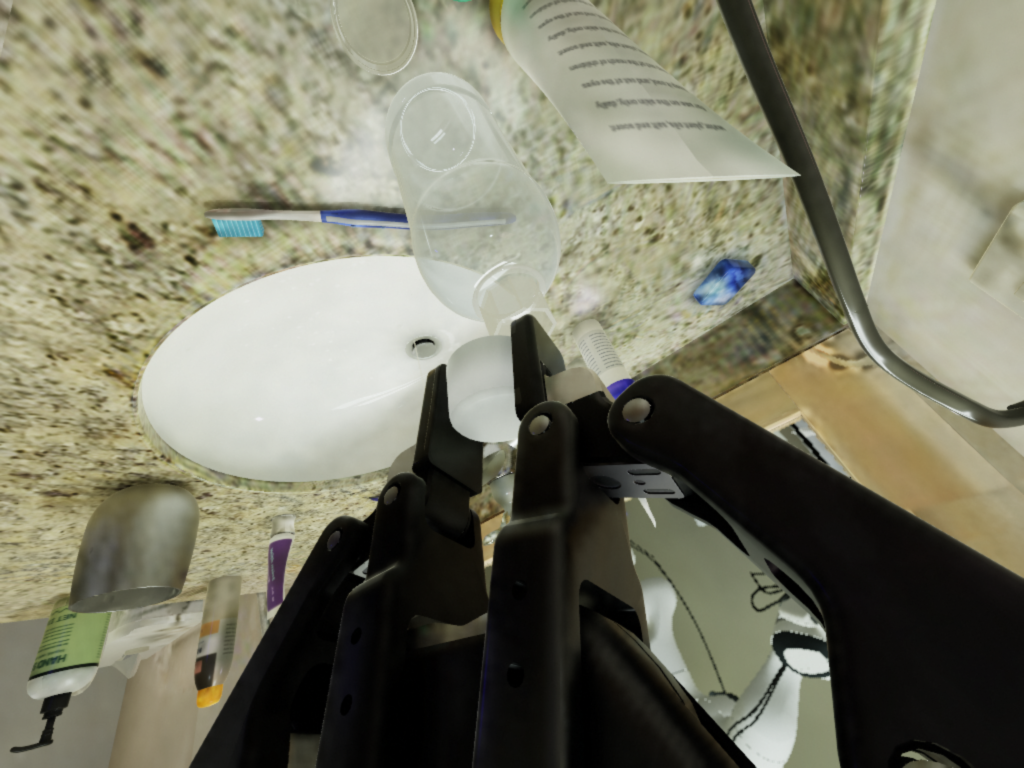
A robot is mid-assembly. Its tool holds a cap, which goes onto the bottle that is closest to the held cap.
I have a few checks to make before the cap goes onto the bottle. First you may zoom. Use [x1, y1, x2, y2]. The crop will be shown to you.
[380, 220, 660, 500]
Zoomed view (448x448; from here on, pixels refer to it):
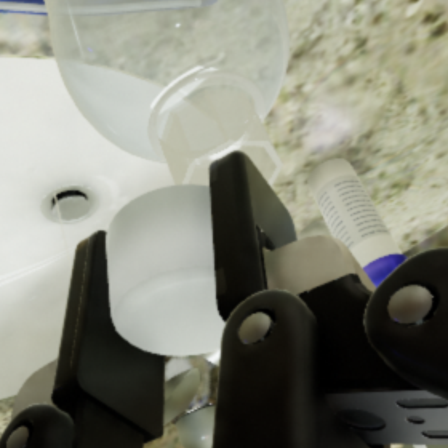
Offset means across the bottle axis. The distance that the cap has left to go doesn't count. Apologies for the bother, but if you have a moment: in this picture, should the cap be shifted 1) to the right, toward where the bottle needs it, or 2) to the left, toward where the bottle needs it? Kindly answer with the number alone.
1
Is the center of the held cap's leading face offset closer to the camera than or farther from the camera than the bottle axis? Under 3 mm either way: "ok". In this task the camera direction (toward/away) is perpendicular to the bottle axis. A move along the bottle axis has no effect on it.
closer
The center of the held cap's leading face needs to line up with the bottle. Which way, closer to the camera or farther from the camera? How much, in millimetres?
6.6 mm farther
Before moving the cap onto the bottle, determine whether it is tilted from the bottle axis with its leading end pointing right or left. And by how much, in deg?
7° right
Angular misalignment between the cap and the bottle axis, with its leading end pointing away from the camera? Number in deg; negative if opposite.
6
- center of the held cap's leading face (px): (181, 237)
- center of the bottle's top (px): (231, 179)
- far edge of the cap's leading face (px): (199, 278)
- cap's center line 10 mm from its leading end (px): (187, 278)
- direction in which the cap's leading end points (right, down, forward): [-0.14, -0.78, 0.61]
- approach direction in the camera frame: [-0.28, -0.80, 0.53]
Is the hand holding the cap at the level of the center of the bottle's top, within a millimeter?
no
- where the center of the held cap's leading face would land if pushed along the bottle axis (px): (163, 183)
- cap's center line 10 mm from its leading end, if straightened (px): (195, 279)
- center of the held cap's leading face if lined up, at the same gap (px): (252, 230)
